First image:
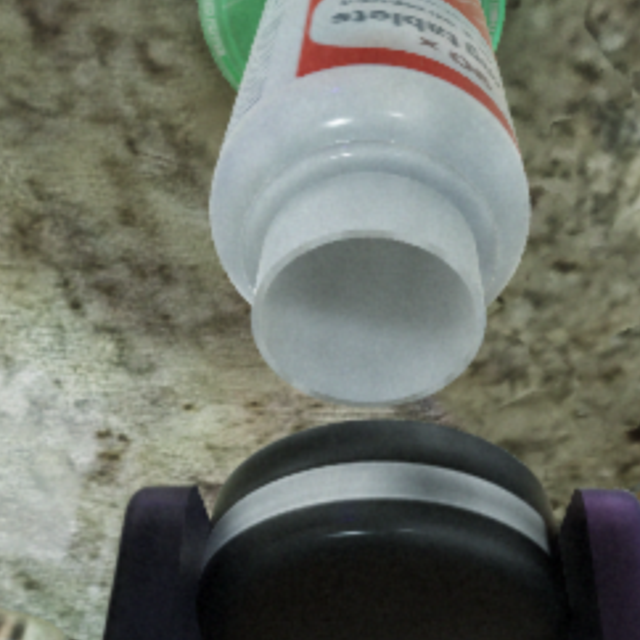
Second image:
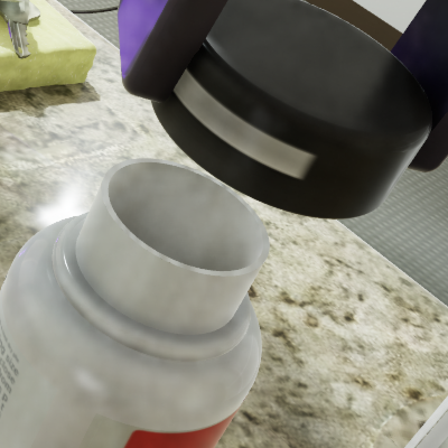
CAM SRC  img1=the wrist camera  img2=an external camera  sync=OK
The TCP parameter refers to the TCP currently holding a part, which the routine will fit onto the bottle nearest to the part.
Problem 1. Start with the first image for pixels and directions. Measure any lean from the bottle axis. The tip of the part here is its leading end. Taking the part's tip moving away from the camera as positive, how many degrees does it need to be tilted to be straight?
2°
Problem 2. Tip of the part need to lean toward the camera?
No
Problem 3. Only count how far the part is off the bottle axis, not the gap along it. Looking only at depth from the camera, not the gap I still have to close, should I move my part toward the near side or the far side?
Toward the near side.
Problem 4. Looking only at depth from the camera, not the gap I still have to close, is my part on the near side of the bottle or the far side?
It's on the far side.
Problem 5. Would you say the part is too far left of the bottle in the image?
No
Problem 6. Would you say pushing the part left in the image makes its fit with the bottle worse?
No
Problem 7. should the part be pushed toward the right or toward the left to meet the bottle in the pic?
toward the left
